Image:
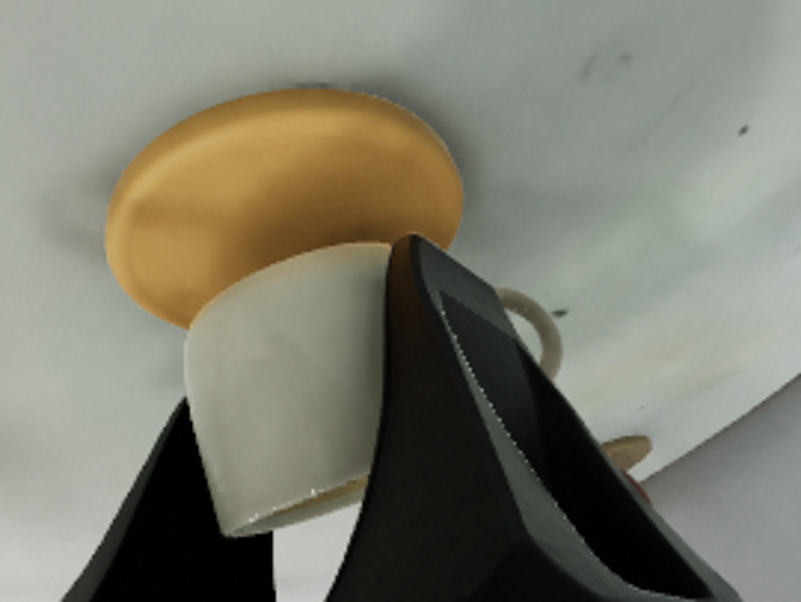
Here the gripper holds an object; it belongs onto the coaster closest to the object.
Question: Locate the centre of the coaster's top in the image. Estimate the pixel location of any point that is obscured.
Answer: [290, 247]
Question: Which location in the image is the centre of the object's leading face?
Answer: [298, 298]
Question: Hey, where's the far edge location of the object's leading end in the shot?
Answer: [303, 334]
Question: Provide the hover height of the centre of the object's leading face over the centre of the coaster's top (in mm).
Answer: 10.3
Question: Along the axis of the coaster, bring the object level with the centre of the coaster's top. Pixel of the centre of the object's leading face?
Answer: [290, 256]
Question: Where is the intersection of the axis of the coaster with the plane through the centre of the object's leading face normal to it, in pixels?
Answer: [298, 288]
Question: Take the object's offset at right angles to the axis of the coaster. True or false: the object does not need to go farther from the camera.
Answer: True
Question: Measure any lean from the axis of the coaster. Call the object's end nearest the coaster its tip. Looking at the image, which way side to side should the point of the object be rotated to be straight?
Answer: Right
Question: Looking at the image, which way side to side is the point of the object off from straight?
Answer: Left
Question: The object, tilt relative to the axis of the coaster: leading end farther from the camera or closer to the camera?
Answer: closer
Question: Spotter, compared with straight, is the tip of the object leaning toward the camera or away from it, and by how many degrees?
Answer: Toward the camera, 10.3°
